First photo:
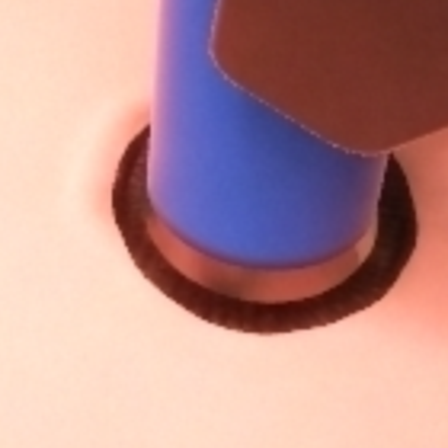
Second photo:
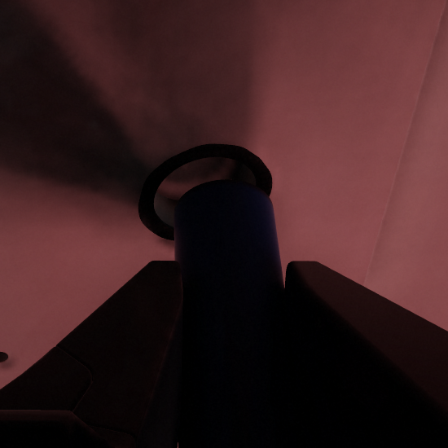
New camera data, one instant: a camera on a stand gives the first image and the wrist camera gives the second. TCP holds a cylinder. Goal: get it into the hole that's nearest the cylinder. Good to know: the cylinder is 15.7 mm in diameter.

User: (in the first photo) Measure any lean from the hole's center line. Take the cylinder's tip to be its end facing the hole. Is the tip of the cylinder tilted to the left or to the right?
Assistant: The tip is tilted to the right.
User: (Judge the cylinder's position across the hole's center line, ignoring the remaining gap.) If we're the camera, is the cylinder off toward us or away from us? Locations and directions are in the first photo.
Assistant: toward us
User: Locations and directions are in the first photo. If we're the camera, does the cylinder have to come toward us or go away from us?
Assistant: away from us
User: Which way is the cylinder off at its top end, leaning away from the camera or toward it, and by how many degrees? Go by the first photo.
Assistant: Away from the camera, 10°
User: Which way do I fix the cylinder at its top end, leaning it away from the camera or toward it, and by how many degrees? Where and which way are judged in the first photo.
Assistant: Toward the camera, 10°
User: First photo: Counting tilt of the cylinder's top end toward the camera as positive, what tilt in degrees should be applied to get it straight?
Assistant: 10°
